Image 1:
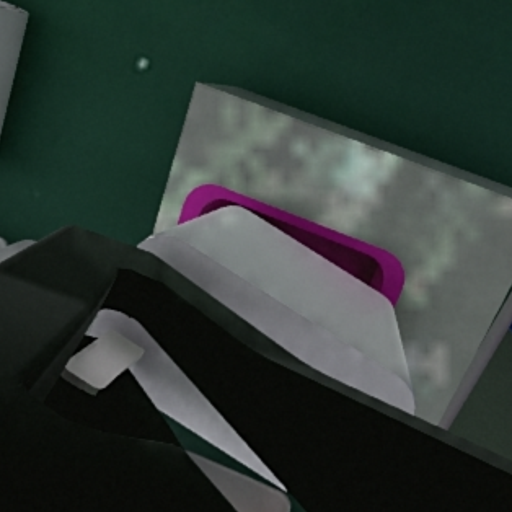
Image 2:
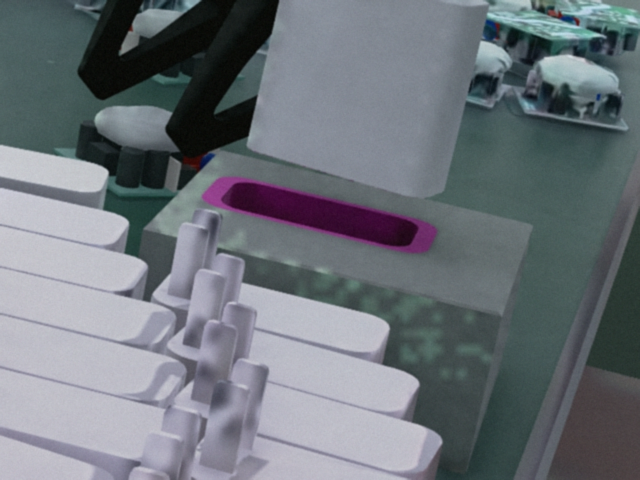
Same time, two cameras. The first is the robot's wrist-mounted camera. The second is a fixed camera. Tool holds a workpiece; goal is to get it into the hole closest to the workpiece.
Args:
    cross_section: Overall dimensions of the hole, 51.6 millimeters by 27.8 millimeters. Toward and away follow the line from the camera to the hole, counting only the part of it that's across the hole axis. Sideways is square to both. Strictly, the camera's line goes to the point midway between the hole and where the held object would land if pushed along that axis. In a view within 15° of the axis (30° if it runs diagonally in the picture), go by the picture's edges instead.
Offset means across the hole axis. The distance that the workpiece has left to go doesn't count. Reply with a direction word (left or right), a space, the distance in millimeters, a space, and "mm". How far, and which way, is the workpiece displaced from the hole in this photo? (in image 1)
right 4.1 mm
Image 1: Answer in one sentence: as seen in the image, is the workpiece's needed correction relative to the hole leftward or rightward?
Its needed correction is leftward.
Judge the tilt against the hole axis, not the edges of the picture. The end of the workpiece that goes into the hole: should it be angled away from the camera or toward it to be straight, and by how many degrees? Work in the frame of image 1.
Toward the camera, 5°
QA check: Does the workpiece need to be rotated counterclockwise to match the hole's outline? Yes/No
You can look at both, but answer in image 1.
Yes
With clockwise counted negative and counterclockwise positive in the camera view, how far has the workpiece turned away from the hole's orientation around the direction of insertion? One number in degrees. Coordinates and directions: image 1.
-11°
